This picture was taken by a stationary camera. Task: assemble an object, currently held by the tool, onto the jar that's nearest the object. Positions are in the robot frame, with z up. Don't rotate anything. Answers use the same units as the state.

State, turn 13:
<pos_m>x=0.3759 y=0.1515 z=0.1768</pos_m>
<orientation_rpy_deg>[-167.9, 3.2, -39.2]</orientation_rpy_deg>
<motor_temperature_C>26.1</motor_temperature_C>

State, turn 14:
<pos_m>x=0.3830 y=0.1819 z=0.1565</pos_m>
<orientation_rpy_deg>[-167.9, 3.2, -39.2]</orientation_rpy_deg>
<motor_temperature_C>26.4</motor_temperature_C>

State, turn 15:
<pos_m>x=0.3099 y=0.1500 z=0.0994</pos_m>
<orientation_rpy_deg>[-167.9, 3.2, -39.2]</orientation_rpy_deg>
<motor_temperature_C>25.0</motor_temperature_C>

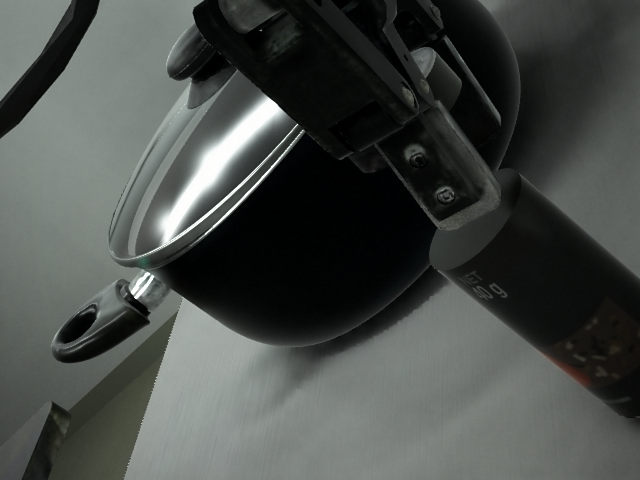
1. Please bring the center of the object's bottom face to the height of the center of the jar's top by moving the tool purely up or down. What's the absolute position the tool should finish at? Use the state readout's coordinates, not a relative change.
x=0.3099 y=0.1500 z=0.0618

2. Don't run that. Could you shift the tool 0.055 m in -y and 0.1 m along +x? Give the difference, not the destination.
x=0.1000 y=-0.0550 z=0.0000

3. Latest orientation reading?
[-167.9, 3.2, -39.2]
